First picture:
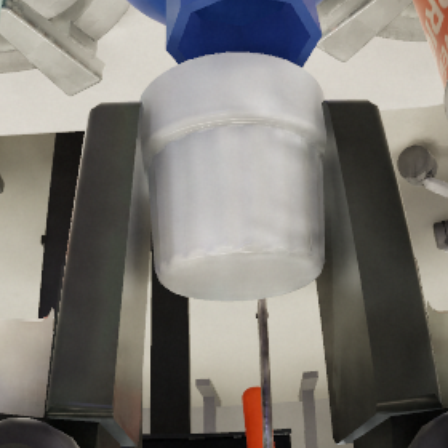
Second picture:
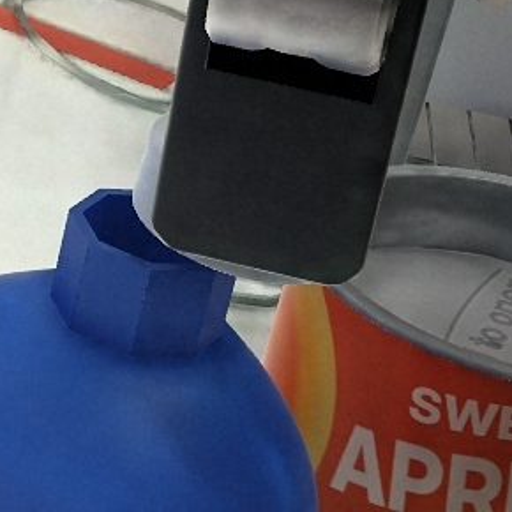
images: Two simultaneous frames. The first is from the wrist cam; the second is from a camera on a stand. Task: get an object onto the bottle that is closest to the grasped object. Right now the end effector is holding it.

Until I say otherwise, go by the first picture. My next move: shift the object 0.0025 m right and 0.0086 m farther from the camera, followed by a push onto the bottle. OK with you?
Not yet. That move goes the wrong way. Swing the object's tail end 2° closer to the camera, pivoting on its leading end. Shift the object 0.0025 m right and 0.0086 m closer to the camera. Then guide it straight on.
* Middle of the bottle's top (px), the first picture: (244, 42)
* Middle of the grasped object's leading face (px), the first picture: (231, 109)
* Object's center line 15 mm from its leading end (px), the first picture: (236, 212)
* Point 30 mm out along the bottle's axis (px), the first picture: (266, 271)
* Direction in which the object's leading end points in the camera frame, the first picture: [0.01, -0.82, 0.57]
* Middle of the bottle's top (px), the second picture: (157, 228)
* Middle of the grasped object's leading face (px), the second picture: (240, 227)
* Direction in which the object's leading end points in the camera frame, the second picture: [-0.21, 0.87, 0.44]
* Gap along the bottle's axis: 0.0036 m
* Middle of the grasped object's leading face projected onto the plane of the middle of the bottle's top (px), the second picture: (232, 255)
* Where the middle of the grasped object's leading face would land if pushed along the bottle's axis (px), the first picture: (229, 87)
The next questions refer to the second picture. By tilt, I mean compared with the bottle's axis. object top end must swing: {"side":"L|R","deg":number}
{"side":"L","deg":2}
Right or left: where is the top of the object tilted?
right
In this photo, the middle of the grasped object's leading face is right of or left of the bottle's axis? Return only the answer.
Right
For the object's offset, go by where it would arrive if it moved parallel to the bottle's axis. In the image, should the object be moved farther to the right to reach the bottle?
No
